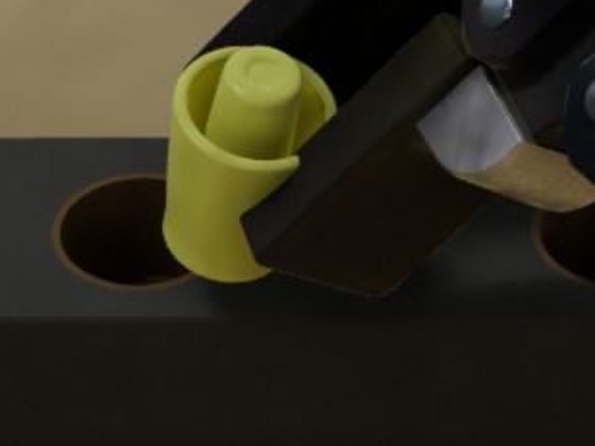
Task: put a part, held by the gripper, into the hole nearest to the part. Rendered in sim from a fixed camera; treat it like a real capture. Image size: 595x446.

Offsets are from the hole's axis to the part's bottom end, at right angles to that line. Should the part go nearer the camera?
No
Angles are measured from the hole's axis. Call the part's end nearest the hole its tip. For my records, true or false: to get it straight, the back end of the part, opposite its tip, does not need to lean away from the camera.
False
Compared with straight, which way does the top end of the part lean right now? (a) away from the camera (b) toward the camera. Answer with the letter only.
b
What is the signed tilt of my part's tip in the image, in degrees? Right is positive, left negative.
-9.9°
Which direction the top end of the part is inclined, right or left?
It is inclined to the right.
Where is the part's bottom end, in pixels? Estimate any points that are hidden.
(225, 232)
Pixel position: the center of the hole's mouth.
(140, 230)
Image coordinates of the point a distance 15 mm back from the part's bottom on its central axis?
(245, 149)
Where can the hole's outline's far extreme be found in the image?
(139, 178)
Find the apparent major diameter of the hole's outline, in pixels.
162
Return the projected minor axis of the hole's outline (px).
106
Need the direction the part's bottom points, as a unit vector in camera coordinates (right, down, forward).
[-0.13, 0.66, 0.73]
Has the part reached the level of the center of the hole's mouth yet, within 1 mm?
No
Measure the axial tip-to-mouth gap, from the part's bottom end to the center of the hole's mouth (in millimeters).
9
